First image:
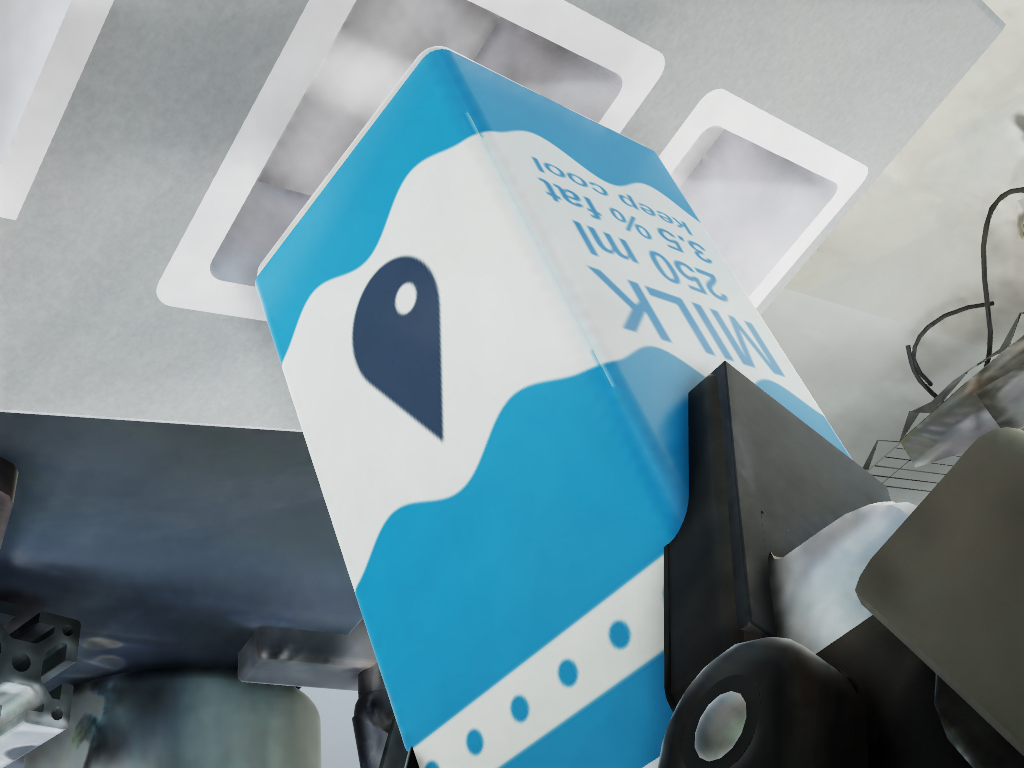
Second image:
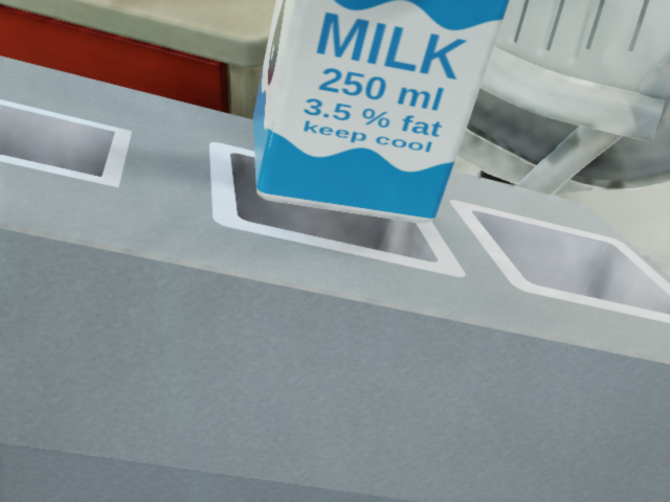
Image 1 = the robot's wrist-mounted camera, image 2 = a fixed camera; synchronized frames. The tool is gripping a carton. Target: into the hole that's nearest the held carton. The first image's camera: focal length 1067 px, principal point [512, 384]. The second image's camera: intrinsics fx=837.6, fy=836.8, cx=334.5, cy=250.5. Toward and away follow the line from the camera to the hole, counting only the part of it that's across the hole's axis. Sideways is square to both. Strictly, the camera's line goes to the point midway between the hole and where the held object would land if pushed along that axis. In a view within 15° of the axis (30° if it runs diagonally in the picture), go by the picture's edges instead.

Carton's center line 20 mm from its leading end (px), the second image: [358, 93]
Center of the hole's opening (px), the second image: [327, 203]
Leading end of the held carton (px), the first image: [453, 205]
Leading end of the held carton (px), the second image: [336, 174]
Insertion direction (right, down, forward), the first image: [-0.50, -0.68, 0.54]
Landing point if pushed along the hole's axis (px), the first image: [427, 172]
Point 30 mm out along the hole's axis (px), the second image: [366, 79]
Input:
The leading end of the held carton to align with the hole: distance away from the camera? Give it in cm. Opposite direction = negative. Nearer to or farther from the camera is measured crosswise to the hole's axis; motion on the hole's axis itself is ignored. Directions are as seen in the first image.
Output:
0.01
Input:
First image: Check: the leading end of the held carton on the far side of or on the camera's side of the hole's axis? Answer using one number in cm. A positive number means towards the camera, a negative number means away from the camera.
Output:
0.01
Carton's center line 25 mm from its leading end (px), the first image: [524, 353]
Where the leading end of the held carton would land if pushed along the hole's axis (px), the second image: [327, 203]
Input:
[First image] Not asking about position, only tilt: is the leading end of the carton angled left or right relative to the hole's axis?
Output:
Right
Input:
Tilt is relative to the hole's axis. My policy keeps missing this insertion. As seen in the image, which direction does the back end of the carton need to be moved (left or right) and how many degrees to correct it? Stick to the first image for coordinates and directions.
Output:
Right, 10 degrees
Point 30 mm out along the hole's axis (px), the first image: [544, 320]
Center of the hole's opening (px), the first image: [426, 173]
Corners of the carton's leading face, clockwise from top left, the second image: [251, 125], [402, 150], [433, 229], [255, 202]
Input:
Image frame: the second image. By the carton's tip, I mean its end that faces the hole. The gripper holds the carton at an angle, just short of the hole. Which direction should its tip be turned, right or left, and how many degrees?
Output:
Left, 3 degrees
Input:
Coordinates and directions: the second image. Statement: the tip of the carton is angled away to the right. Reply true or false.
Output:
true
